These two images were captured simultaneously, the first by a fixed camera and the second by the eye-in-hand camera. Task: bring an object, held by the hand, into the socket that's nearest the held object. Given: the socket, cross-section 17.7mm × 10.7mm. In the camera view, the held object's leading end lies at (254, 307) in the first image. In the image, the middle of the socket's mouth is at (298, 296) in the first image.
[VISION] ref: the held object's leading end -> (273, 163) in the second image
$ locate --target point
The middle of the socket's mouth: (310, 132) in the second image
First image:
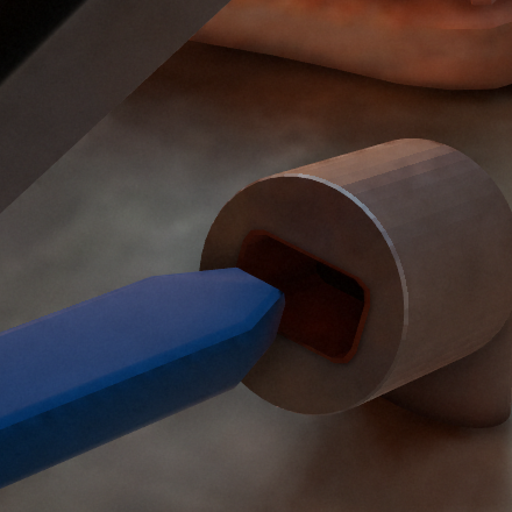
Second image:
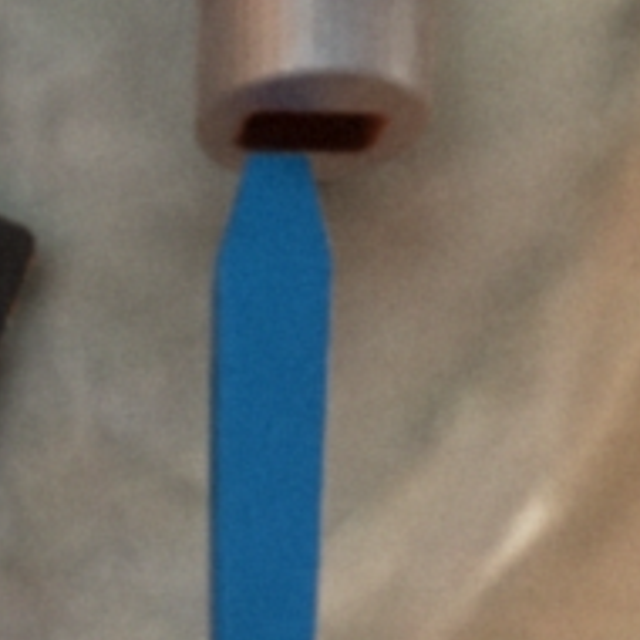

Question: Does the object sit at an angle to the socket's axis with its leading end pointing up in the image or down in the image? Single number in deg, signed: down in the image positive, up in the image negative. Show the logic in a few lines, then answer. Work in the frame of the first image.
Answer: Leading end at (254, 307)
30 mm back along its center line: (106, 366)
If it were straight, that would be at (106, 361)
The difference has a component of 4.9 px down in the image
At about 8.97 px/mm, that's 4.9 / 8.97 = 0.5 mm
Its tail end leans asin(0.5 / 30) = 1° that way, so its leading end points up in the image
Answer: -1
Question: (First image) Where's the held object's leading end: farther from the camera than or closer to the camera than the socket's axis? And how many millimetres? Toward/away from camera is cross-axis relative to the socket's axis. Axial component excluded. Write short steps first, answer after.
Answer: The first image: leading end at (254, 307), socket at (298, 296)
The second image: leading end at (273, 163), socket at (310, 132)
Let g be the gap along the axis, d the offset away from the first image's camera, and s the offset downward in the first image
s ≈ -0.6 mm
In the first image it looks 5.6 mm out along the axis: 0.57 g + 0.82 d = 5.6
In the second image it looks 3.2 mm out along the axis: 0.92 g + 0.2 d + 0.34 s = 3.2
Solving: g = 2.6 mm, d = 5.0 mm
Answer: farther, 5.0 mm
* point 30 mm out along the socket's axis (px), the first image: (154, 349)
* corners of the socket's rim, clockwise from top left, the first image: (251, 227), (369, 286), (346, 365), (230, 305)
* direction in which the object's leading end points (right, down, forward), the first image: [0.53, -0.18, 0.83]
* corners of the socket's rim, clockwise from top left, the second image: (248, 110), (388, 114), (367, 152), (236, 149)
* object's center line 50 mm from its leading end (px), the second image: (264, 554)
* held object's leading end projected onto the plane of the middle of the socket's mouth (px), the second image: (274, 141)
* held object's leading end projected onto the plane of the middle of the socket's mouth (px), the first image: (265, 303)
